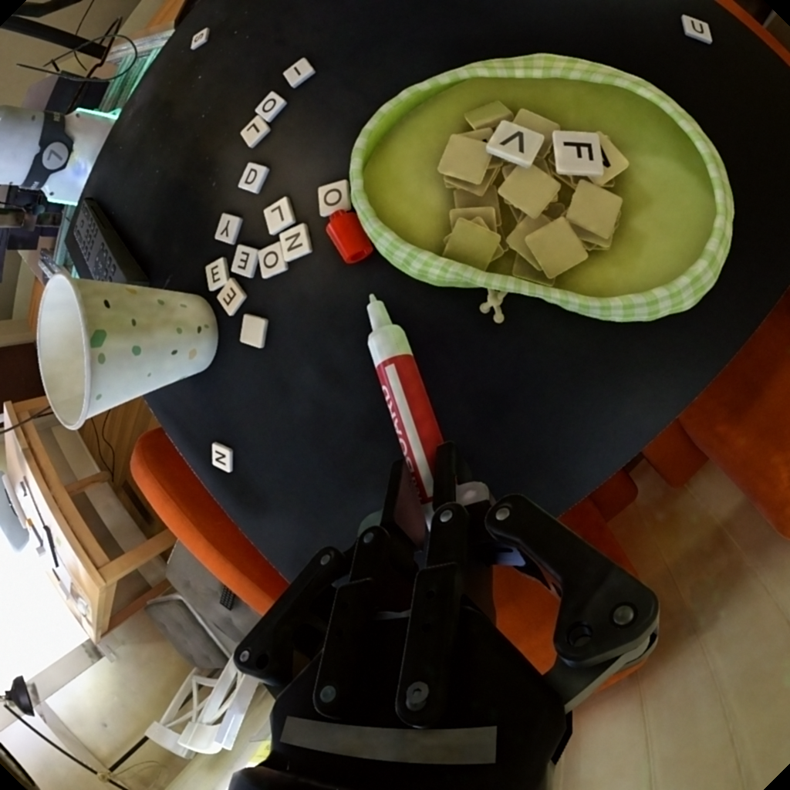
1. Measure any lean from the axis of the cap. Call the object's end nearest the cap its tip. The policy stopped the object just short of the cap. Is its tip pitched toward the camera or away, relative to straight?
Its tip is pitched away from the camera.
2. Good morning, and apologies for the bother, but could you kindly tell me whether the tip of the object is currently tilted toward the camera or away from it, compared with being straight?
Away
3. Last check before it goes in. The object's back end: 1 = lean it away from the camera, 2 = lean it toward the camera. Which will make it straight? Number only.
1
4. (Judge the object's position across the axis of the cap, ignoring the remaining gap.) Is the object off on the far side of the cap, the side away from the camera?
No
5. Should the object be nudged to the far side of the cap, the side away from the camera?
Yes
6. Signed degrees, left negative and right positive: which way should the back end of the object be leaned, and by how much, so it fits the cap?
+7.2°
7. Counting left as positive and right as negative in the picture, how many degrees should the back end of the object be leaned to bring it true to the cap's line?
-7.2°
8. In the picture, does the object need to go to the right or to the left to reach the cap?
It needs to go to the right.
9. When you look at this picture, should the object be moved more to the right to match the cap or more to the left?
right
